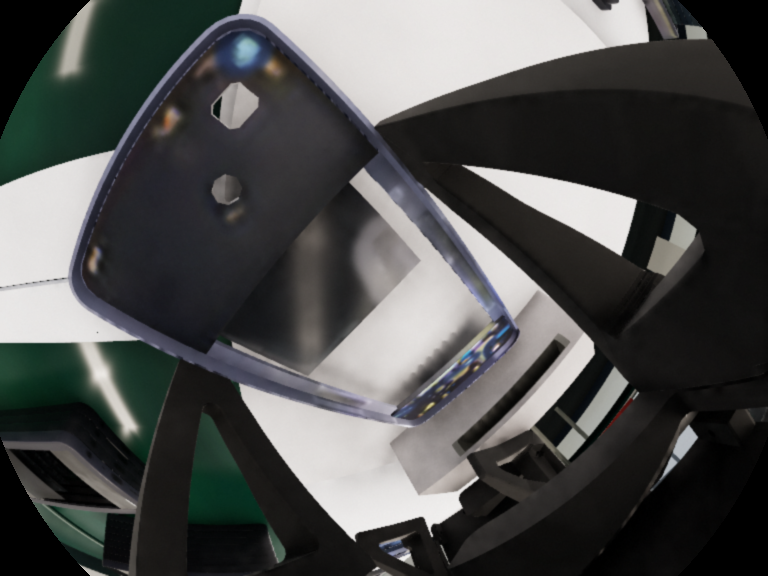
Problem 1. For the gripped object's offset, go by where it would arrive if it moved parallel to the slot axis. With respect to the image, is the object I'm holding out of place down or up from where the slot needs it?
up
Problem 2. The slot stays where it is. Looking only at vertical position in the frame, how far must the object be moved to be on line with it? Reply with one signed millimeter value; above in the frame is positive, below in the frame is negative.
-12.1 mm
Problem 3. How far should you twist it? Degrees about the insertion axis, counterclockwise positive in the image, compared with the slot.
+5
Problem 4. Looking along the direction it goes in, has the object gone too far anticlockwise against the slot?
No
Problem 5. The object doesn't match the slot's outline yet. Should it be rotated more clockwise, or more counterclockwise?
It should be rotated more counterclockwise.
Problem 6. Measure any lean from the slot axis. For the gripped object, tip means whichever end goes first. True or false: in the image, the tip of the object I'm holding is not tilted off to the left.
False
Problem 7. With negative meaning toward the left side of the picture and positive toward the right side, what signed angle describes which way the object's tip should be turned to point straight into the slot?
+3°
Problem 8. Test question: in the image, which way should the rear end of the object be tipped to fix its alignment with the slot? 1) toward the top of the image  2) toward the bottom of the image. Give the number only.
1
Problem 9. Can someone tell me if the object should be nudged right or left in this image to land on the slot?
It should be nudged right.
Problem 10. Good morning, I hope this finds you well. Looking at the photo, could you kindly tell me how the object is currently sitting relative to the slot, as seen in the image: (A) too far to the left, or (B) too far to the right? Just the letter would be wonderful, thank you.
A
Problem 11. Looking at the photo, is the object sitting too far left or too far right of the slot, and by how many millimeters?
Too far left, 19.4 mm
